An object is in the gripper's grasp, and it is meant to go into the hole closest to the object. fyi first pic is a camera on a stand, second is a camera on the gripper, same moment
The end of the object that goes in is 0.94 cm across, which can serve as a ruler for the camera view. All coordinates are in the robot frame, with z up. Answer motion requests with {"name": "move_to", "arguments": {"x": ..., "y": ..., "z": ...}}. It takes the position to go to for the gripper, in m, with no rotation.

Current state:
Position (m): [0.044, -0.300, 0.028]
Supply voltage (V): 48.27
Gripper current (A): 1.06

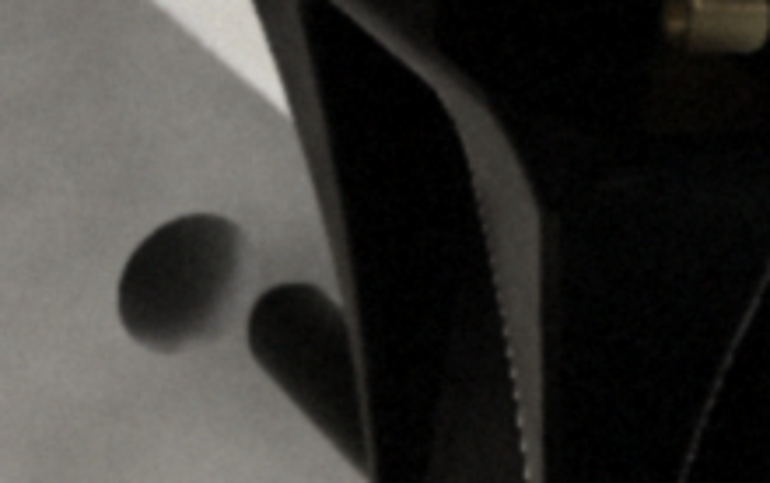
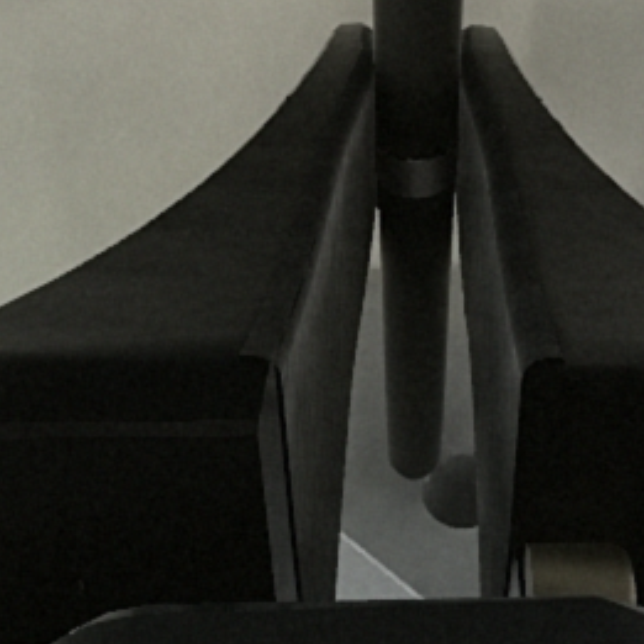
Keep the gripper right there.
{"name": "move_to", "arguments": {"x": 0.044, "y": -0.300, "z": 0.028}}
